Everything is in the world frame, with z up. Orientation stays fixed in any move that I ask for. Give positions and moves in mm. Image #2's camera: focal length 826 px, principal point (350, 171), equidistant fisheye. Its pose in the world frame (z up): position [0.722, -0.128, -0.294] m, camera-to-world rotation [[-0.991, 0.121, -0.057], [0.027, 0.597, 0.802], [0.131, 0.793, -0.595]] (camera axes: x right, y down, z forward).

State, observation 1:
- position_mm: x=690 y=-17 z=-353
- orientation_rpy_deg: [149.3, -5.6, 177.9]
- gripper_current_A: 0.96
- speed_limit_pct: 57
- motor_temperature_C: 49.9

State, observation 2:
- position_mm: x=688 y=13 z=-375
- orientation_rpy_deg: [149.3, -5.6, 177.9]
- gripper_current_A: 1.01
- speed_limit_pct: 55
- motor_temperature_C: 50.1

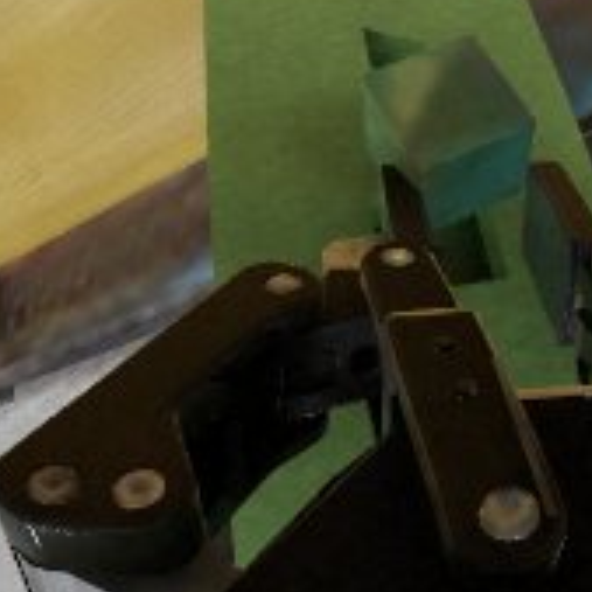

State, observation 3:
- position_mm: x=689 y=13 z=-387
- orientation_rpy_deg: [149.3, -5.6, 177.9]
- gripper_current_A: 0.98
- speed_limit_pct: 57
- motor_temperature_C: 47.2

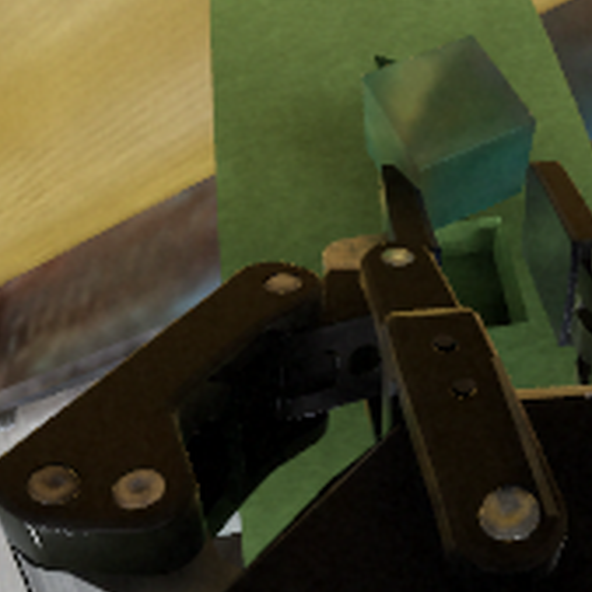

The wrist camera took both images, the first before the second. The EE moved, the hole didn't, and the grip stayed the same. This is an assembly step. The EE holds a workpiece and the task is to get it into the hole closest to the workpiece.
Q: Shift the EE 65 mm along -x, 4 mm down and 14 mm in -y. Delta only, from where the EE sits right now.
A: x=-65 y=-14 z=-4

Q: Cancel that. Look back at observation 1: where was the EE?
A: x=690 y=-17 z=-353
